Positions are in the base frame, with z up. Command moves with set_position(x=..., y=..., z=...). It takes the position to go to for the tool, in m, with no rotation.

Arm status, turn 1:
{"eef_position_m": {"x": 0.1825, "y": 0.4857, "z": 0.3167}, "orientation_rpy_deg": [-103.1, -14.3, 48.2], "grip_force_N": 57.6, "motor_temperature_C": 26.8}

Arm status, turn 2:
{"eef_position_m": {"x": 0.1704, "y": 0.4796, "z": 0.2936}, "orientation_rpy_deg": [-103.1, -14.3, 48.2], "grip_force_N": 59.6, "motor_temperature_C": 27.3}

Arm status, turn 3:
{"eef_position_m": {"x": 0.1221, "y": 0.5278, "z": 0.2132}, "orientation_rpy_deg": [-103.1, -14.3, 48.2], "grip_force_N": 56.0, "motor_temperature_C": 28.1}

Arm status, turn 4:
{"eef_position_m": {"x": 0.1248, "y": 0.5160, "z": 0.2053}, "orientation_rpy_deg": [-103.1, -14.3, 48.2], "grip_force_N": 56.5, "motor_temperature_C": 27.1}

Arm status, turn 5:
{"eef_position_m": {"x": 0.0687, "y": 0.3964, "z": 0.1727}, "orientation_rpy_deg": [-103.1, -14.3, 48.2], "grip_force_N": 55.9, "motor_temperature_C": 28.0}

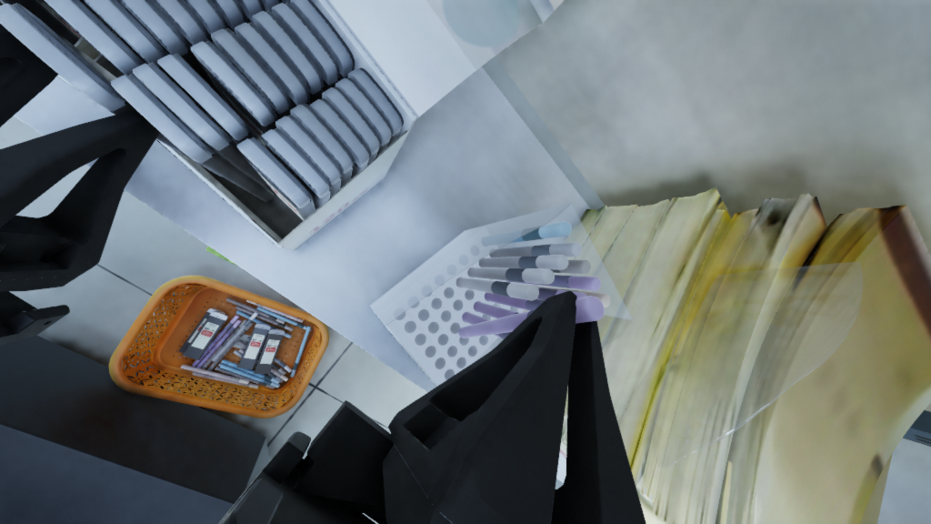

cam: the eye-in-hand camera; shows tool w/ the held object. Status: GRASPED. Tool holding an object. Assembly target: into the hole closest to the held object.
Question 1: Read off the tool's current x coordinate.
0.0687 m
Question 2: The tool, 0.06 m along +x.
set_position(x=0.1287, y=0.3964, z=0.1727)
